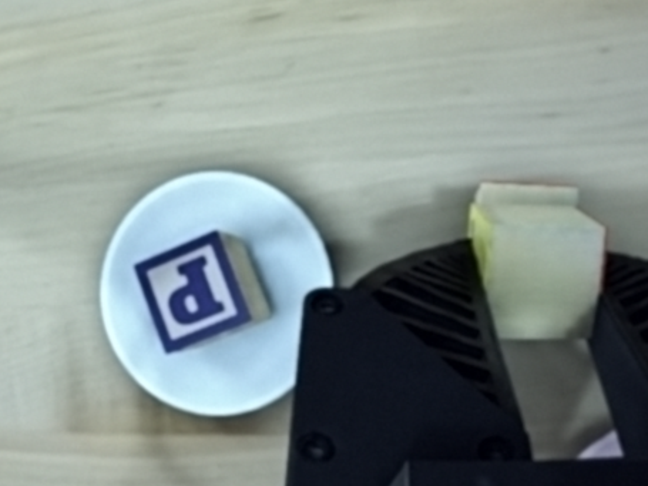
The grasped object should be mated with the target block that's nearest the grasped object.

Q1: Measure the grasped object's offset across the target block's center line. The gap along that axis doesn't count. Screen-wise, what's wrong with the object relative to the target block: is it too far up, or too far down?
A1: It's too far down on the screen.
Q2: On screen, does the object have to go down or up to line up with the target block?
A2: Up
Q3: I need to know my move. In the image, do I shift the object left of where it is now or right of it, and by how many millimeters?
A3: Right of it, 3 mm
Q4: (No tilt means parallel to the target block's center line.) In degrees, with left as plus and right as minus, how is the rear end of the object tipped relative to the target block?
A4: -5.4°
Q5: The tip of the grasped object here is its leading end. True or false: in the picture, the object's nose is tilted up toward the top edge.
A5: True
